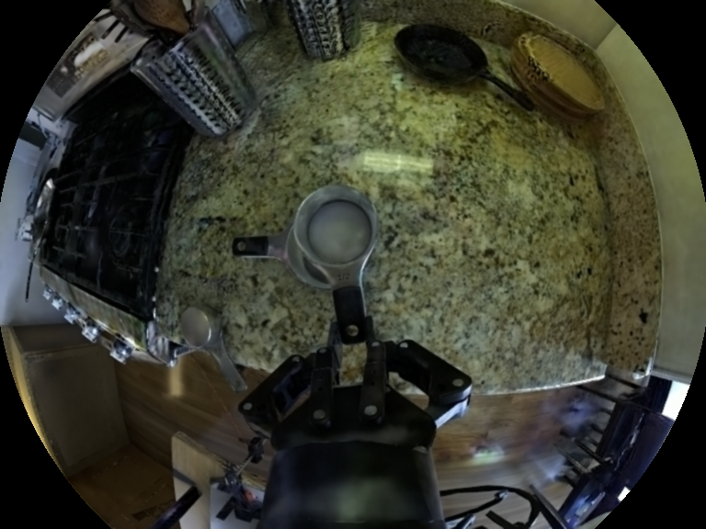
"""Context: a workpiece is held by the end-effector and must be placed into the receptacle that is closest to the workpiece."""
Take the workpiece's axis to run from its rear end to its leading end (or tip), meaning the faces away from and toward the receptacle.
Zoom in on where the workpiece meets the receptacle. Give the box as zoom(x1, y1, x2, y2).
zoom(250, 140, 430, 320)
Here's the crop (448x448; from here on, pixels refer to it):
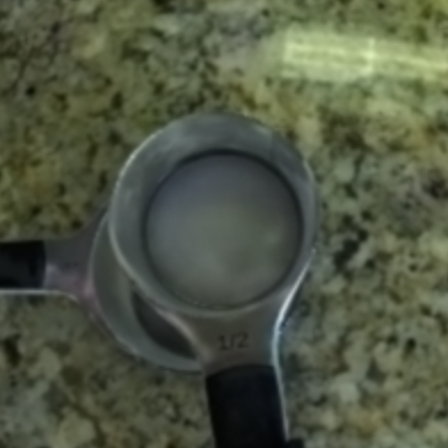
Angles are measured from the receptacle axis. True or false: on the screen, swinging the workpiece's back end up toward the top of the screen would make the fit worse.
False
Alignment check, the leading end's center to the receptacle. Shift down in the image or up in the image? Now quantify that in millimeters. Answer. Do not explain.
12.7 mm down
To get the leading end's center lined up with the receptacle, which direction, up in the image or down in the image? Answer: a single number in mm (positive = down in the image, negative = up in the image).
12.7
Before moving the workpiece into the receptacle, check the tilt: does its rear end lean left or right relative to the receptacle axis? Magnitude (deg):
2° right
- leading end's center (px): (221, 228)
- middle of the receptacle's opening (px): (193, 263)
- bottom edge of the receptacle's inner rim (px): (192, 371)
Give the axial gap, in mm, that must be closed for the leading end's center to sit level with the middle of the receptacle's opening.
Can't tell exactly when looking along the axis: about 0 to 12 mm. A look from the side would help.
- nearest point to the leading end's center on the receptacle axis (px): (191, 261)
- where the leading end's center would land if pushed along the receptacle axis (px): (222, 230)
